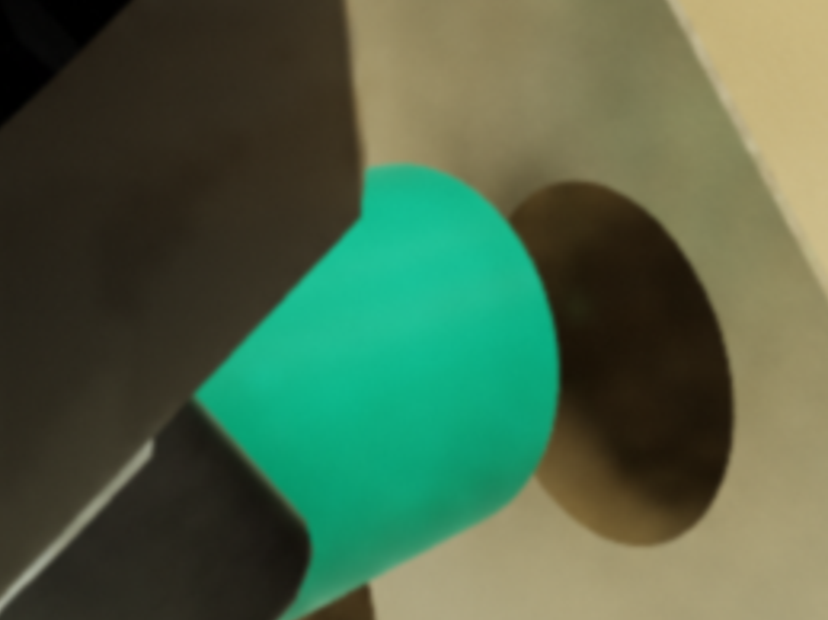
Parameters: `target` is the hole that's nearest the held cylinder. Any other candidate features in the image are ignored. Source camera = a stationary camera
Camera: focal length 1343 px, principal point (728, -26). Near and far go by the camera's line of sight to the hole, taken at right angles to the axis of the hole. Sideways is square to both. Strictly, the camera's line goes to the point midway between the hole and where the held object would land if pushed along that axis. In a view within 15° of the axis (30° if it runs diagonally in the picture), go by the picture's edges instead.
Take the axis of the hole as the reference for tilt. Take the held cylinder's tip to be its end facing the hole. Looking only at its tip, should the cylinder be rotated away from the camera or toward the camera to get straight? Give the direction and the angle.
Toward the camera, 11°
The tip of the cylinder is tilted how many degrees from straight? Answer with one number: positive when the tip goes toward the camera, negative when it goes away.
-11°
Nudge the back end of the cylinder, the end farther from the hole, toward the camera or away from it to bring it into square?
Away from it
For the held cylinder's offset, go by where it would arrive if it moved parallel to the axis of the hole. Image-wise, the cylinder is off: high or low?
High
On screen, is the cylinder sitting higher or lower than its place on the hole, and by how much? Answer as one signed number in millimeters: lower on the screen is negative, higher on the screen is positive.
+6.4 mm
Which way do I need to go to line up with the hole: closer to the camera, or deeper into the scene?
Closer to the camera.
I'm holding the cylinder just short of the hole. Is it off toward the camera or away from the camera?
It's off away from the camera.
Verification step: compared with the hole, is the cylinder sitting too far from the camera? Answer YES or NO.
YES
